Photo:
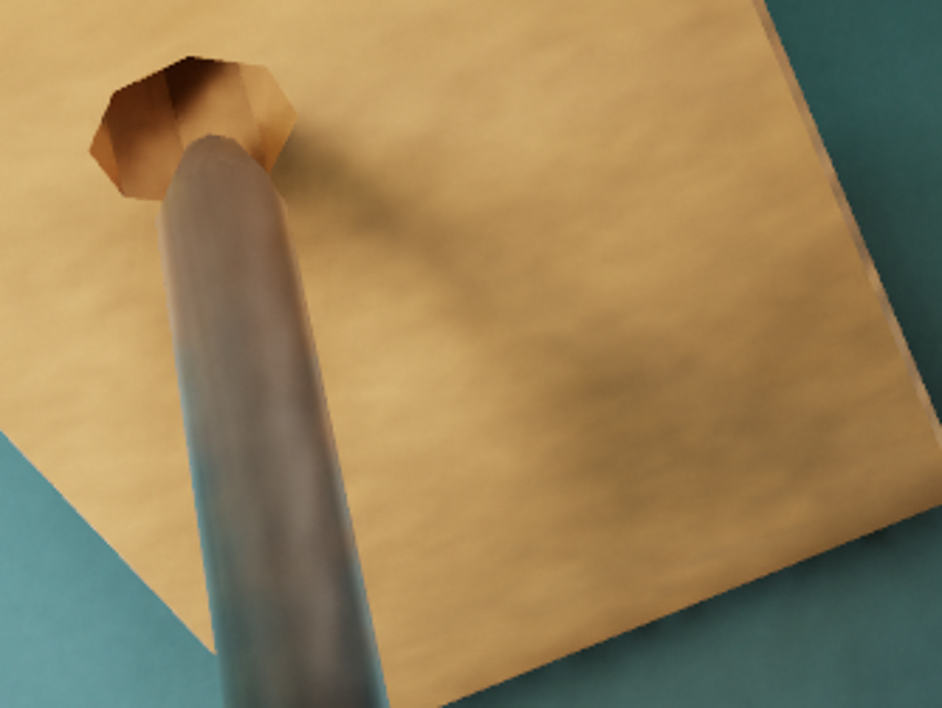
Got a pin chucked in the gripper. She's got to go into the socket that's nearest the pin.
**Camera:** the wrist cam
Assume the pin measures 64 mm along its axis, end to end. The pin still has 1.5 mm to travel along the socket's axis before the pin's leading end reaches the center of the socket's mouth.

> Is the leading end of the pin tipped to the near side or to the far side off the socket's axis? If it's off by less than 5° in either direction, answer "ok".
far side
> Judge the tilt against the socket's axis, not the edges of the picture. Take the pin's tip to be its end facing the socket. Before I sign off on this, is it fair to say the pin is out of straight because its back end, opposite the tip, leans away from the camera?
No
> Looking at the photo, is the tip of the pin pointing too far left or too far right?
It's pointing too far right.
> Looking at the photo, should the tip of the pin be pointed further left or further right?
It should be pointed further left.
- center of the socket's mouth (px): [193, 133]
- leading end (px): [211, 156]
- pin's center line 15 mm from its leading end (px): [251, 388]
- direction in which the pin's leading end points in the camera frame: [-0.08, -0.63, 0.77]
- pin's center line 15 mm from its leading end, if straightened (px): [285, 433]
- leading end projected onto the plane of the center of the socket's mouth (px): [204, 131]
